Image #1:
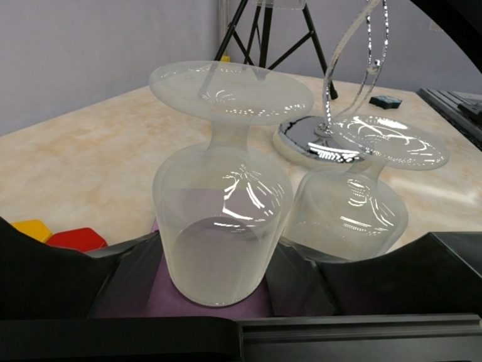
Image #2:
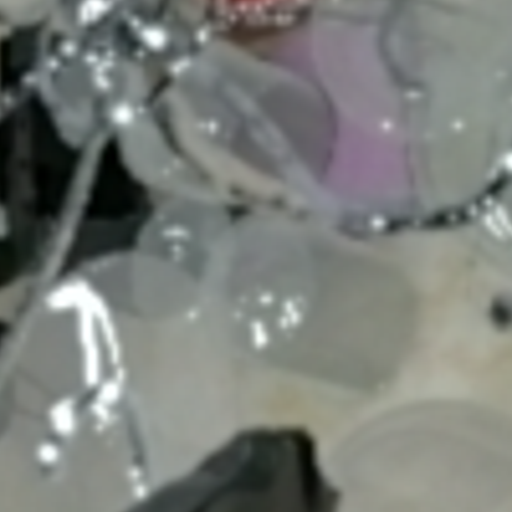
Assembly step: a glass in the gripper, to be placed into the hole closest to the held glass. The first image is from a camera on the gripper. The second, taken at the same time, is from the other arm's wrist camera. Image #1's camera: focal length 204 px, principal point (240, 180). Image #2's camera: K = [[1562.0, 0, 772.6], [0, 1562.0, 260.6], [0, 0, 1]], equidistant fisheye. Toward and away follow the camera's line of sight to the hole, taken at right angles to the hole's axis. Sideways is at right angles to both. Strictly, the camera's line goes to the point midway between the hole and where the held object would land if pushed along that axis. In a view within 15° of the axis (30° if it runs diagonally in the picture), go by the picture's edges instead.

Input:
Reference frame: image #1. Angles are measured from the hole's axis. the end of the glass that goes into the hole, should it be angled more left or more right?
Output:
right
